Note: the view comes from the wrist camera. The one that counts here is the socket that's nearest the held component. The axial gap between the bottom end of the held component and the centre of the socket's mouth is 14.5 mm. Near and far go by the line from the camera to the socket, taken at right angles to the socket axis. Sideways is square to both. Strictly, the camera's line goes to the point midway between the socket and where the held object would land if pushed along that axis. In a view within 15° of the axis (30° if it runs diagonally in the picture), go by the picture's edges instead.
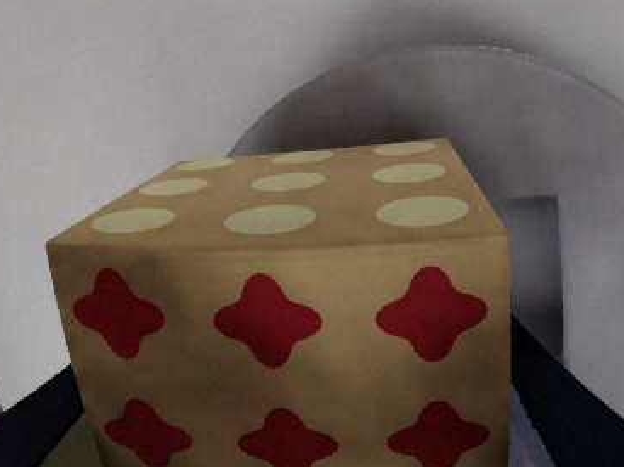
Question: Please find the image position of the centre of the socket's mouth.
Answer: (442, 324)

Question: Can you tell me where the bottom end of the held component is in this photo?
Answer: (323, 276)

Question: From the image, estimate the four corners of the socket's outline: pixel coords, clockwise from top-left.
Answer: (302, 210), (566, 189), (572, 418), (333, 424)

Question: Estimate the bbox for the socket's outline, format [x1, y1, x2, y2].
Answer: [302, 189, 572, 424]

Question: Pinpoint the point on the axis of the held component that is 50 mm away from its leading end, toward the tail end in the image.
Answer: (294, 414)

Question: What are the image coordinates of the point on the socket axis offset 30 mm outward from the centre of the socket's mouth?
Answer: (423, 390)

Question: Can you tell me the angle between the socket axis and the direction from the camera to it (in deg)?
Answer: 27°

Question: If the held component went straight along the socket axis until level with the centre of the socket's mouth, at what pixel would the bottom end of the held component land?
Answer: (341, 255)

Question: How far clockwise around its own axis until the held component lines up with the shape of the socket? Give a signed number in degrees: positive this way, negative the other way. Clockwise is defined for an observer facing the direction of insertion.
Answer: -1

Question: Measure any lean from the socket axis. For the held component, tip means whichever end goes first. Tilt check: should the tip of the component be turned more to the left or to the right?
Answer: right

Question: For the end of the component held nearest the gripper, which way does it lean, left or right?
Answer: right

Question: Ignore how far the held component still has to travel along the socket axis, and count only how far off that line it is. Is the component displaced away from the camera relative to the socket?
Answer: No

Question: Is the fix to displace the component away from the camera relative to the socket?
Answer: Yes
